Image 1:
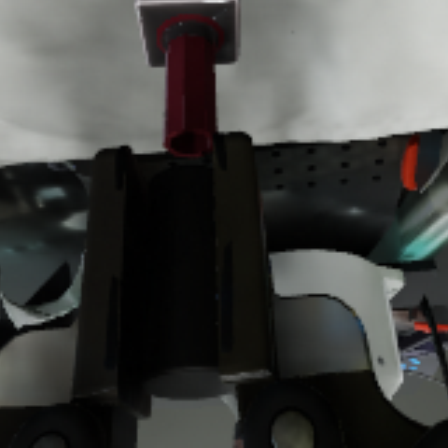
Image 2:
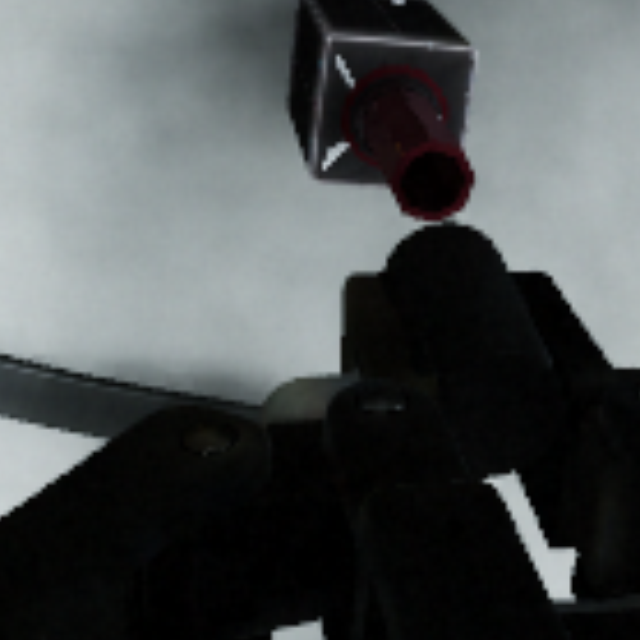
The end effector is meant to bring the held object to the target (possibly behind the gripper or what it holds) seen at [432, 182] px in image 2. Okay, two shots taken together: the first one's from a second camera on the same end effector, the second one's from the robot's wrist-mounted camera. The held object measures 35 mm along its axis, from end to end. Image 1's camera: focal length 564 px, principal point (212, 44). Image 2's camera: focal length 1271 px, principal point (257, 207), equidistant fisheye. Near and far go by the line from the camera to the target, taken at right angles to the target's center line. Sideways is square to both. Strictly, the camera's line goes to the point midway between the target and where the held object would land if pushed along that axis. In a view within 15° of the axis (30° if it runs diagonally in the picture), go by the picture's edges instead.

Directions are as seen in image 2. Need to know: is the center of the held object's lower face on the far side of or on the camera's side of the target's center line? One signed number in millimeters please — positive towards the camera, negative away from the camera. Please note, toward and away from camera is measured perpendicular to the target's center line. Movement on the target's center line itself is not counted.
-6.9
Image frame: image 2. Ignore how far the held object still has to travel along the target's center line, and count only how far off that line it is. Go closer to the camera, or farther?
Closer.
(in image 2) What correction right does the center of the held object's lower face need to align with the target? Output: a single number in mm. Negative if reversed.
+4.8
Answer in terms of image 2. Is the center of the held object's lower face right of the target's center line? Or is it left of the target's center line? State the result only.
Left
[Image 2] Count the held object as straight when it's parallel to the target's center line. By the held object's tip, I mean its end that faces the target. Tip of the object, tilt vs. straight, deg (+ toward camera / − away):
3°
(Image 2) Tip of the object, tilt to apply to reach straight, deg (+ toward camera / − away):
-3°
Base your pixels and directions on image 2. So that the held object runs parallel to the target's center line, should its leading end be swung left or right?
Left
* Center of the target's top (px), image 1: (190, 143)
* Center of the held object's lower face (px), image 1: (189, 187)
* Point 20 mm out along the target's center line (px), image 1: (191, 228)
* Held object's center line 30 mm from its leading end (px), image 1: (192, 352)
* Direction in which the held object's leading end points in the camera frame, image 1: [-0.04, -0.70, 0.71]
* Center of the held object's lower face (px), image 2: (442, 278)
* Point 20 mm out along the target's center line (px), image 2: (460, 232)
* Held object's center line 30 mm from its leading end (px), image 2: (487, 395)
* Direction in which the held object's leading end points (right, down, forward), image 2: [-0.04, -0.40, 0.92]
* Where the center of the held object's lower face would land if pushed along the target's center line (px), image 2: (423, 237)
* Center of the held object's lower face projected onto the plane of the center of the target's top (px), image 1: (188, 123)
